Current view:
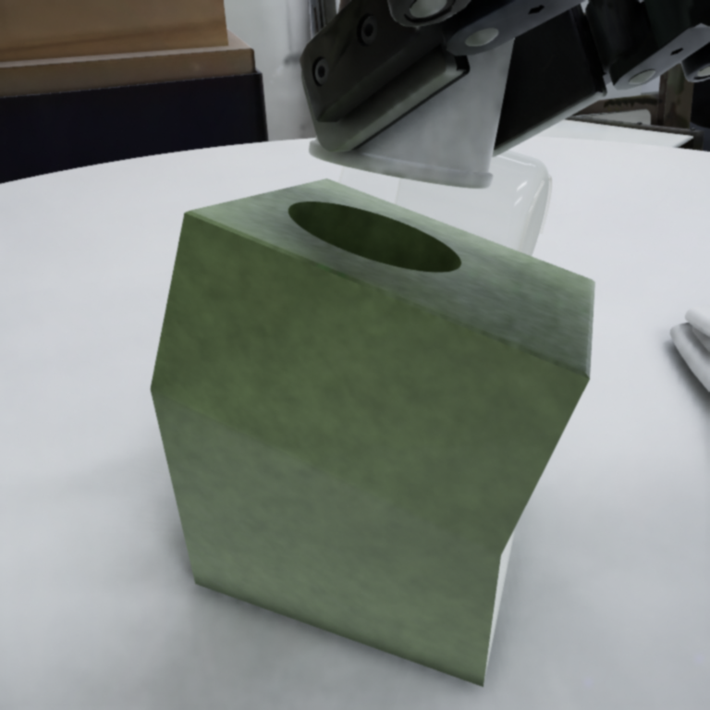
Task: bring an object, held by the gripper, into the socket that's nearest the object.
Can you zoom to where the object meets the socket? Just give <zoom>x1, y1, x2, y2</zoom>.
<zoom>170, 0, 550, 380</zoom>
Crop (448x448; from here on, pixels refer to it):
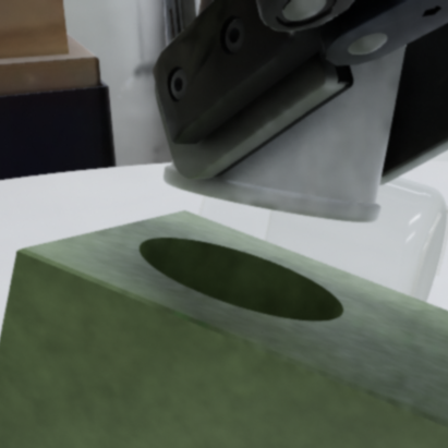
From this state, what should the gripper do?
Swing the object's rear end 6° to the right and 5° nearer to the camera, pivoting on its leading end. Move the object 0.6 mm to the left. Then push it straight in.
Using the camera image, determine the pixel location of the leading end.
(269,203)
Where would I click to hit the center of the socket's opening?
(242,276)
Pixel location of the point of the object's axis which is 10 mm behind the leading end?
(279,152)
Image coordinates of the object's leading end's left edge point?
(163,181)
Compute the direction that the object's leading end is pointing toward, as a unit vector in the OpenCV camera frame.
[-0.19, 0.92, 0.33]
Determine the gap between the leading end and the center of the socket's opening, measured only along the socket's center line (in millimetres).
15.9
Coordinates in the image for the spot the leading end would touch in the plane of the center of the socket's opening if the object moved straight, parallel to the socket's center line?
(245,277)
